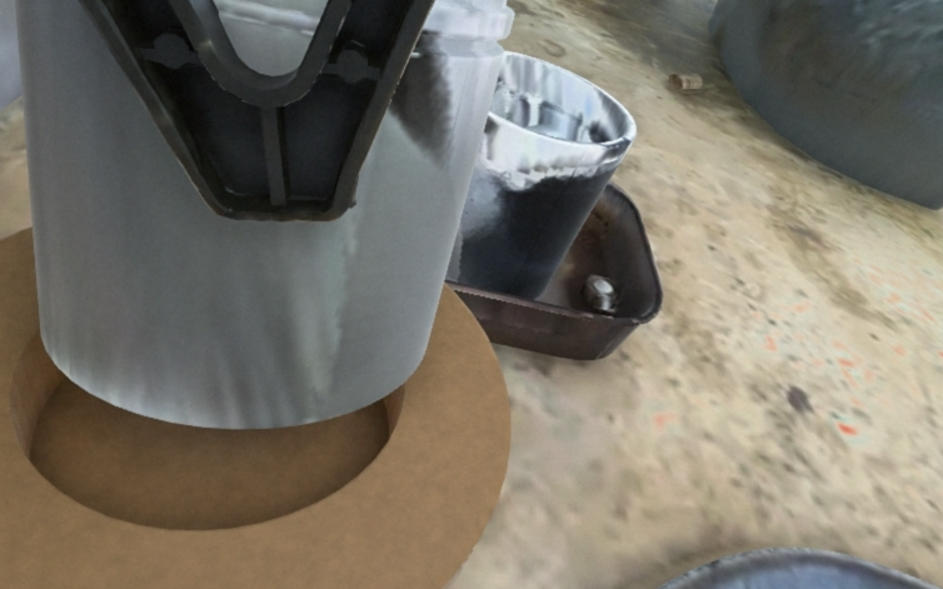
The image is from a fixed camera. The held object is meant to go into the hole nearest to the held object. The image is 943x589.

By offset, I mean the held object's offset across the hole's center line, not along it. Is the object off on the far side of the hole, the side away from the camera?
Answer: Yes
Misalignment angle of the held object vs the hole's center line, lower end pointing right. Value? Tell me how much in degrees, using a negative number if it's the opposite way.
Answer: -1
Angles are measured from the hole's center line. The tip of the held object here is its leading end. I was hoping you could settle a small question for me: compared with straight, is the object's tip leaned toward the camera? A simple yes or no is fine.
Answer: Yes
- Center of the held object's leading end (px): (254, 312)
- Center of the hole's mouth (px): (229, 367)
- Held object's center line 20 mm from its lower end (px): (261, 203)
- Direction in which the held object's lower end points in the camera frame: [-0.23, 0.85, 0.47]
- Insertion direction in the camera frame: [-0.27, 0.72, 0.63]
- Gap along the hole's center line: 8 mm
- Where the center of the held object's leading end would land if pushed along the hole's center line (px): (252, 346)
